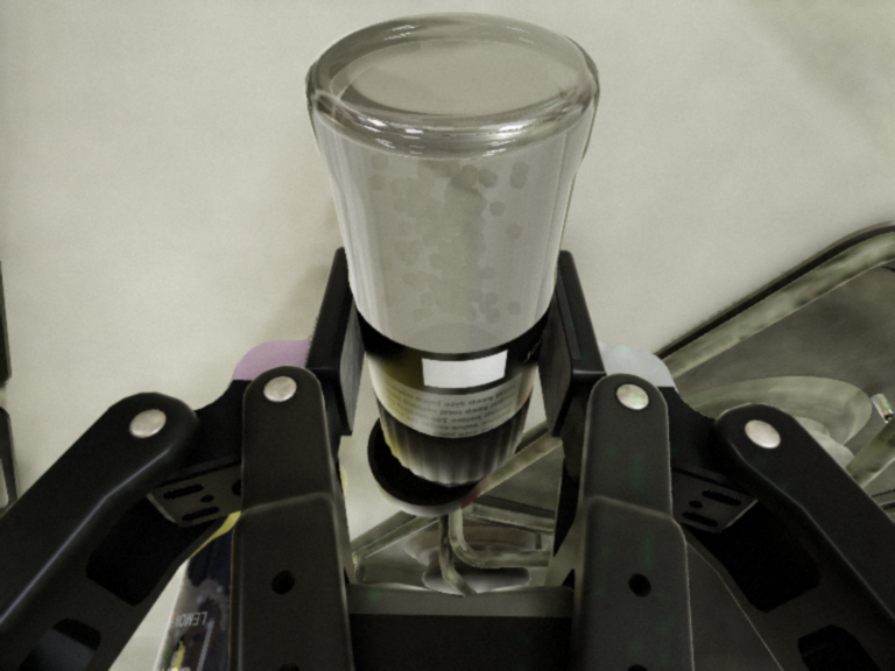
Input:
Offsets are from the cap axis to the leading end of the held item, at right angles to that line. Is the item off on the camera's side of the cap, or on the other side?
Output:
the camera's side
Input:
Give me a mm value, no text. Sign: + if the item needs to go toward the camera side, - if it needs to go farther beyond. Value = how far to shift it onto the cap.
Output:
-1
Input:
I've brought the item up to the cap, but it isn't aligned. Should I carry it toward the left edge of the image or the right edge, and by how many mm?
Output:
The left edge, 8 mm
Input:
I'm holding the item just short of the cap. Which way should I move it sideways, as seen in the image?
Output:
Left.
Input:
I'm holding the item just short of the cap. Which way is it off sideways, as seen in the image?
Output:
Right.
